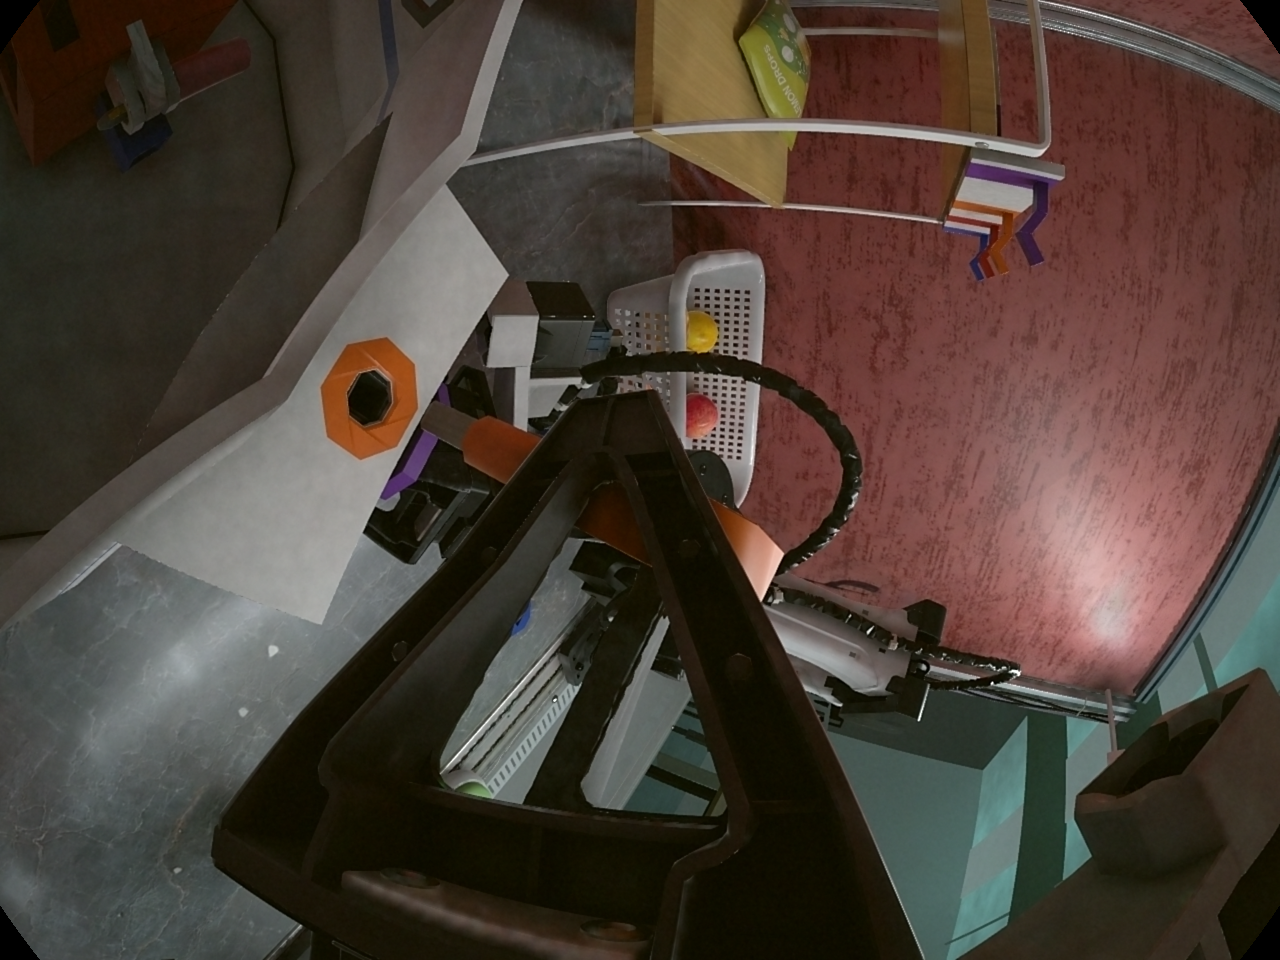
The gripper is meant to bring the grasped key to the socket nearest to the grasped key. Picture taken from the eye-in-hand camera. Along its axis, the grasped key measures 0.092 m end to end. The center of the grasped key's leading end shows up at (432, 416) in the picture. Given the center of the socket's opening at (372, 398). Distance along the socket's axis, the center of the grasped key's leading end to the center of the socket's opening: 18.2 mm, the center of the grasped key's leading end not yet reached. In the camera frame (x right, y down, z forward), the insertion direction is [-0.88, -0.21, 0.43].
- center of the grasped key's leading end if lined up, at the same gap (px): (411, 405)

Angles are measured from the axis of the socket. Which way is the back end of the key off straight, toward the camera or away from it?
Toward the camera, by 5°.
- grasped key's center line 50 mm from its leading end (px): (568, 483)

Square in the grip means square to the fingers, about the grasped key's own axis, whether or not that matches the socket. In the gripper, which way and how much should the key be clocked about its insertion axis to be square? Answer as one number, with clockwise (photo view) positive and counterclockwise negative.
19°

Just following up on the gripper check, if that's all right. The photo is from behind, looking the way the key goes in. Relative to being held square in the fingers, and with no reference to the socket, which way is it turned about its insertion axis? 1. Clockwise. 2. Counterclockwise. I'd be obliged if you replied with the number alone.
2

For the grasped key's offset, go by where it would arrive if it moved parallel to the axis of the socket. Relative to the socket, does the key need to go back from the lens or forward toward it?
Forward toward the lens, 7.8 mm.
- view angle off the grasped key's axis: 37°

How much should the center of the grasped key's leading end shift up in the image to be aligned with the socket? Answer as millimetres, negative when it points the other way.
1.7

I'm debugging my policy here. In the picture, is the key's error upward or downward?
Downward
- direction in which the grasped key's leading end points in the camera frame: [-0.80, -0.34, 0.50]
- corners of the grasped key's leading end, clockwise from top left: (429, 400), (446, 410), (435, 433), (417, 423)

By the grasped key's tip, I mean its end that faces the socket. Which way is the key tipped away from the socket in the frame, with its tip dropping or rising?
rising
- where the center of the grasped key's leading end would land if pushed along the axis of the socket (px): (392, 408)
